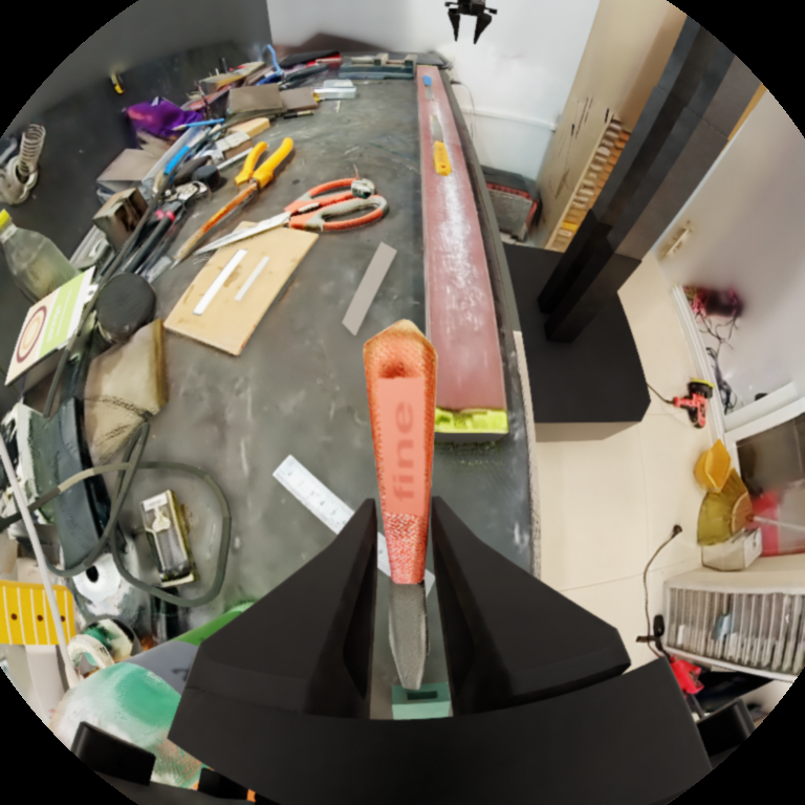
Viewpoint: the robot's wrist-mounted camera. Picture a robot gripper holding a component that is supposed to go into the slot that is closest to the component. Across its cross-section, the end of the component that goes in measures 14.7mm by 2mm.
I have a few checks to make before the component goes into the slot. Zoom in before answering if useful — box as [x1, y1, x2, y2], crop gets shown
[360, 620, 470, 730]
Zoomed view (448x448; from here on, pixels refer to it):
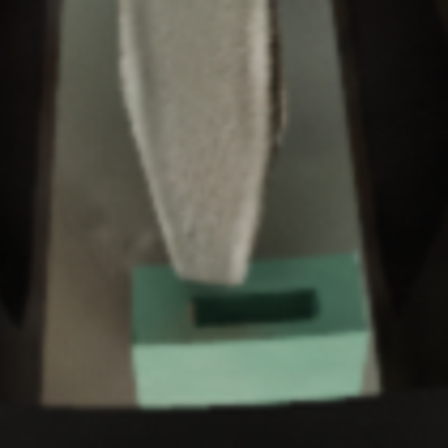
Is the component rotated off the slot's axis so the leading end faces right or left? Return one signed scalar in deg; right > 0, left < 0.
0
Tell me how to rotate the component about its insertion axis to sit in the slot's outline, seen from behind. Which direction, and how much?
Counterclockwise, 13 degrees
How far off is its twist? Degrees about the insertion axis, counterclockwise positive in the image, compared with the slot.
-13
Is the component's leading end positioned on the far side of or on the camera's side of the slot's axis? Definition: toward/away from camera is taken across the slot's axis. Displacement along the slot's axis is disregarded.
Far side
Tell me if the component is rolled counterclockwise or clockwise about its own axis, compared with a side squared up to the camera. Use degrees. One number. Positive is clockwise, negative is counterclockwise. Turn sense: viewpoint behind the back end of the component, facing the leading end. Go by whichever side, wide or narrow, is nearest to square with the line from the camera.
11
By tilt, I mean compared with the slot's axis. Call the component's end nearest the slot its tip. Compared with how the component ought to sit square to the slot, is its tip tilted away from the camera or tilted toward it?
Away from the camera
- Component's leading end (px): (209,279)
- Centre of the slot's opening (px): (254,308)
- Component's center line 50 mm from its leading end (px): (204,97)
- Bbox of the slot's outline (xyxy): [188, 289, 320, 326]
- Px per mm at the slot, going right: 7.3
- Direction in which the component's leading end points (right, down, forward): [0.03, 0.97, 0.25]
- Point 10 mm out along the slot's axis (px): (255,276)
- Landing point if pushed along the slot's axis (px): (210,292)
